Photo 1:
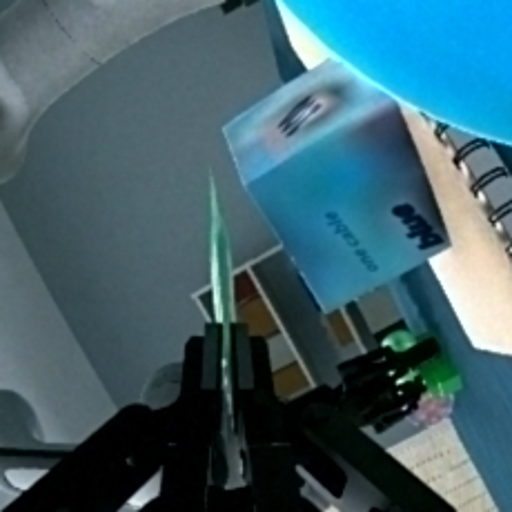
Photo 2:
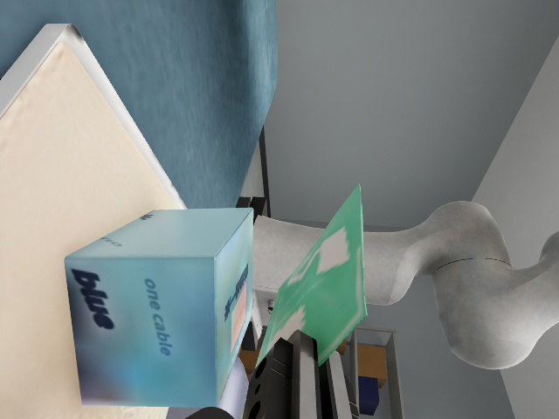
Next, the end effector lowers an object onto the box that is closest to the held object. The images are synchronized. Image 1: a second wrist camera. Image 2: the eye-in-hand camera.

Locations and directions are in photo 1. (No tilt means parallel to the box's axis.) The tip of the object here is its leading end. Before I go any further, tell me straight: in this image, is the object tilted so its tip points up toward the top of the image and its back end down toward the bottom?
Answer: No

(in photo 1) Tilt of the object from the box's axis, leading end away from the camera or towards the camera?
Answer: Away

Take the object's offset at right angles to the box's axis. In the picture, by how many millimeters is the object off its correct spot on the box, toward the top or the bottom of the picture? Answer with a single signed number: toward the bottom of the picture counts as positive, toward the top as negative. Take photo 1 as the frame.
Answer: +16.2 mm

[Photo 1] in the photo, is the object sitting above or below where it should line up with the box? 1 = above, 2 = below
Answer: 2

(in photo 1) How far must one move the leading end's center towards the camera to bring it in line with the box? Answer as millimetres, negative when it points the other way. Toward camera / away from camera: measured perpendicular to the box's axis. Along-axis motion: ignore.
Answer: -5.2

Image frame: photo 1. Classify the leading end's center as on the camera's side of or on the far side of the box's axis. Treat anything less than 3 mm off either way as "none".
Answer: Camera's side

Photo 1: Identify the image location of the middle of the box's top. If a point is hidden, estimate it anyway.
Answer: [272, 215]

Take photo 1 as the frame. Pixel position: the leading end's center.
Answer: [232, 280]

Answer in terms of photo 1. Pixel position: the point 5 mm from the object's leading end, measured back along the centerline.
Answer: [221, 280]

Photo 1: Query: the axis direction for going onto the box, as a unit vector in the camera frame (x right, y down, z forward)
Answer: [0.84, -0.47, -0.28]

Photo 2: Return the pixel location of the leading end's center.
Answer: [293, 290]

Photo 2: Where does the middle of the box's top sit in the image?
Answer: [238, 292]

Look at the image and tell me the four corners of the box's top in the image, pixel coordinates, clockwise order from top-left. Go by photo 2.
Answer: [254, 207], [252, 315], [217, 409], [215, 254]

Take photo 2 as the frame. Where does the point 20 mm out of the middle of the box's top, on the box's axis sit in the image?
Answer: [276, 296]

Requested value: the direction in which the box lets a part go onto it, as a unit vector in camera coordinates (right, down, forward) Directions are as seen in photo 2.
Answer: [-0.99, -0.07, 0.12]

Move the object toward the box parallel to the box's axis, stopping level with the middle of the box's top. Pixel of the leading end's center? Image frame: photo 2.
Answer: [232, 284]

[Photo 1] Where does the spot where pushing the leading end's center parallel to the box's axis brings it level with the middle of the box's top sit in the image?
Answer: [289, 247]

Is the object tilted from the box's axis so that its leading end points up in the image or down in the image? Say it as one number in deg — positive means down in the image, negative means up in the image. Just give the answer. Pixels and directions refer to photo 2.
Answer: -23

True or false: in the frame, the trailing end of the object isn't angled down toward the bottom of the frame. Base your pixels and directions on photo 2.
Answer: False
